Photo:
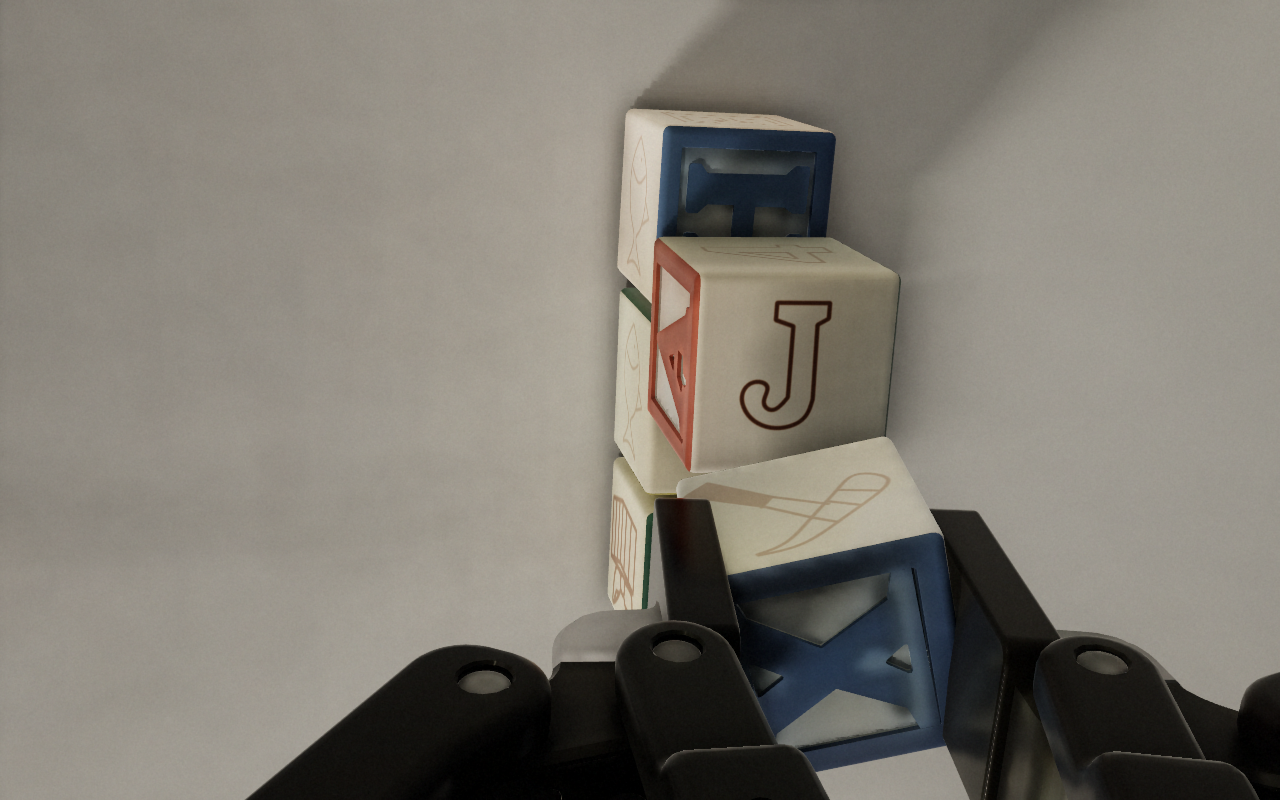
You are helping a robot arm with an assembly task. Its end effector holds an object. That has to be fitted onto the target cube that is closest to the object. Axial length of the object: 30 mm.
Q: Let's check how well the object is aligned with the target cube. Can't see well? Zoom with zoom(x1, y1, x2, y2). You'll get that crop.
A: zoom(540, 270, 1070, 800)
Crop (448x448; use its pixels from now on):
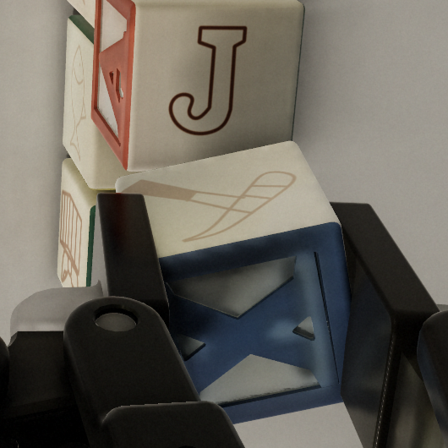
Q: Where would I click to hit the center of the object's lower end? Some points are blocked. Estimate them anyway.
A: (219, 236)
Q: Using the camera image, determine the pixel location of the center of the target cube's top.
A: (161, 154)
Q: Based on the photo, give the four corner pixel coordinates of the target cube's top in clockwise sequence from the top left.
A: (92, 119), (234, 115), (228, 188), (88, 194)
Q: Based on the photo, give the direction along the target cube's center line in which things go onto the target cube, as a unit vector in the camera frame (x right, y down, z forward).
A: [-0.20, -0.29, 0.93]
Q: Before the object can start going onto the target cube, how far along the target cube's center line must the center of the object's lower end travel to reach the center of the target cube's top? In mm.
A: 45 mm
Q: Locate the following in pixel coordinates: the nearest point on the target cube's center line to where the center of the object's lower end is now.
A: (235, 245)
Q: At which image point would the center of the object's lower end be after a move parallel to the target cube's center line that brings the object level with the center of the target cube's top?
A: (148, 146)
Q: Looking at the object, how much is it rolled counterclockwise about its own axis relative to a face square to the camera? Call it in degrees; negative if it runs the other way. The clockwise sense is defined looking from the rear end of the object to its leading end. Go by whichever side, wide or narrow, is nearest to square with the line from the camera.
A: -6
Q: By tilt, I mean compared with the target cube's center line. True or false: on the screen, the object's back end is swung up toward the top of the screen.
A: False
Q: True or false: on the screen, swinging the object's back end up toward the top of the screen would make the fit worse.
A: False
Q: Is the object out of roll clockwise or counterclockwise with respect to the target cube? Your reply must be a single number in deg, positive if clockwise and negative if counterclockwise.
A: -15
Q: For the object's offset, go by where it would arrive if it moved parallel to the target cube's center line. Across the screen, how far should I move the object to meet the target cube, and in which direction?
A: 3 mm to the right
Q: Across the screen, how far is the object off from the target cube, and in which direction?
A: 3 mm to the left
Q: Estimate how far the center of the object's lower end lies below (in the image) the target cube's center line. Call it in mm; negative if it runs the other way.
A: -2
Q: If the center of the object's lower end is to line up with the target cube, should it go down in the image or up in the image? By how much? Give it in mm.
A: Down, 2 mm
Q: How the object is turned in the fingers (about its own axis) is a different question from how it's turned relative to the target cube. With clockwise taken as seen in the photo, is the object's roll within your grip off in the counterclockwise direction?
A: Yes
